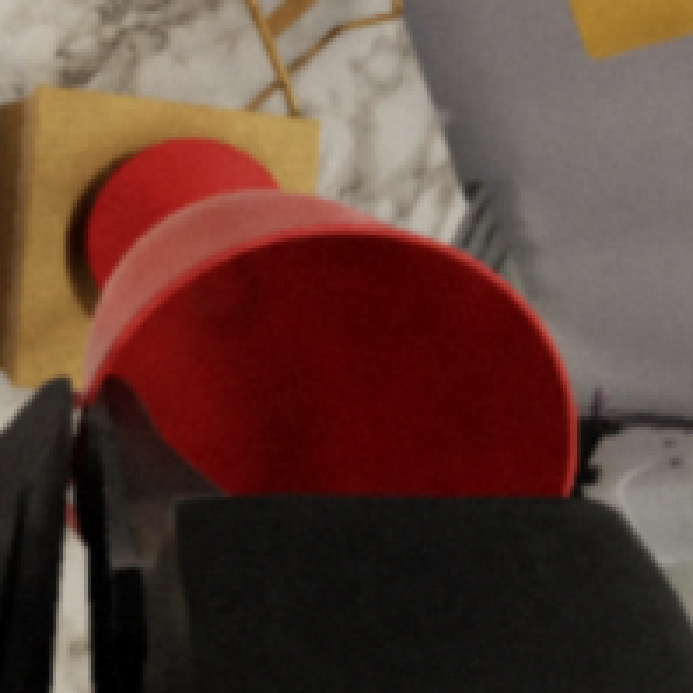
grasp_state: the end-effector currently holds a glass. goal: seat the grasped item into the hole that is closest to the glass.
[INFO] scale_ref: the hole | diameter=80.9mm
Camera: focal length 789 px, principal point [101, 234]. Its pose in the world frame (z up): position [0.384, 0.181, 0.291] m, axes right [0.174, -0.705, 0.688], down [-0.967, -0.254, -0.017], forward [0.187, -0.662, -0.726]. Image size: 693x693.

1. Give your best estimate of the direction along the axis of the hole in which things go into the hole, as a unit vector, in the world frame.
[0.15, -0.48, -0.87]
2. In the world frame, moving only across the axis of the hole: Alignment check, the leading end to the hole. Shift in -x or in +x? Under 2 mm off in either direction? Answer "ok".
-x
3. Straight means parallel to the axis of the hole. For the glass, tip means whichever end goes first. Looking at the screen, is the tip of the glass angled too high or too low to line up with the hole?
Too high
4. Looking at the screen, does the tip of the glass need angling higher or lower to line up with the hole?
Lower
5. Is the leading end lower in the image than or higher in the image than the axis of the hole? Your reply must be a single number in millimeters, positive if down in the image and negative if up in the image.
-4.1
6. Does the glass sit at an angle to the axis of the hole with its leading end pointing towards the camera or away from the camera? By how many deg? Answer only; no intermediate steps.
11 deg away
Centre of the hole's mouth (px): [168, 250]
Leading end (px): [189, 240]
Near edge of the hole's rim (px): [65, 244]
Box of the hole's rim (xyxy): [65, 144, 266, 355]
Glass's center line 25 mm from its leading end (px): [199, 257]
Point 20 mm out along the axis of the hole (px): [186, 251]
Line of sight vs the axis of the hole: 18 deg
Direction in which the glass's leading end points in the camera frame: [-0.03, -0.23, 0.97]
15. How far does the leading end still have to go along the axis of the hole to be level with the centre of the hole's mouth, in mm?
Can't tell exactly at this size: about 0 to 28 mm. A closer look would settle it.
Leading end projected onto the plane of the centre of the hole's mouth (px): [179, 240]
